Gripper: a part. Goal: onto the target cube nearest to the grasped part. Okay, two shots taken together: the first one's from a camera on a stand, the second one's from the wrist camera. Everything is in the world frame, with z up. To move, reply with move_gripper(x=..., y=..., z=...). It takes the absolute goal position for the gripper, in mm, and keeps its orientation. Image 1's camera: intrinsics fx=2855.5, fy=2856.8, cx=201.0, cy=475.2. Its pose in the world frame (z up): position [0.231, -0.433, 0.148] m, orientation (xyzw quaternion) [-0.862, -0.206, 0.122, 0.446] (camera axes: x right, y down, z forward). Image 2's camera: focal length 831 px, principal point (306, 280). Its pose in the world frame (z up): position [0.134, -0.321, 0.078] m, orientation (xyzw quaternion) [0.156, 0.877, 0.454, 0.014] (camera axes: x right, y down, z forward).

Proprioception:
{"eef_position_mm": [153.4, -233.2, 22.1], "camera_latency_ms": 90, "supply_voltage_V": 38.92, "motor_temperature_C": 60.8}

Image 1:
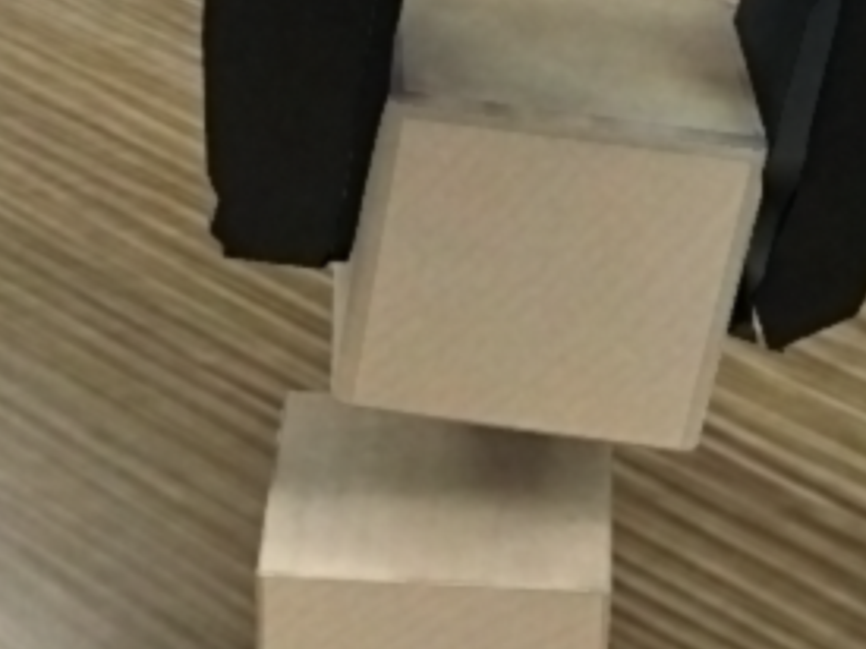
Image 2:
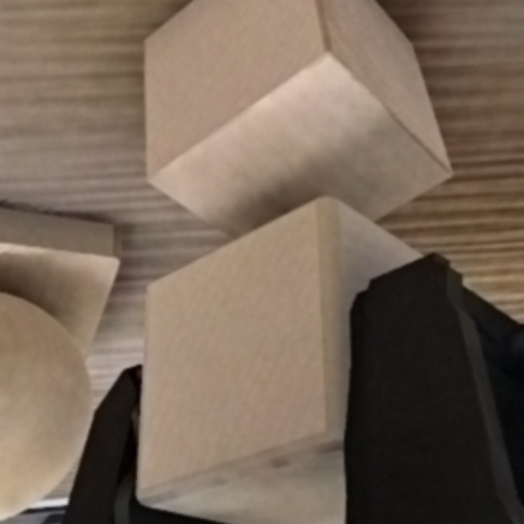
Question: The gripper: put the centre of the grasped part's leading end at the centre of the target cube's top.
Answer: move_gripper(x=150.7, y=-240.9, z=10.6)
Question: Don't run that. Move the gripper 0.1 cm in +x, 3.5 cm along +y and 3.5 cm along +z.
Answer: move_gripper(x=154.4, y=-198.2, z=57.1)
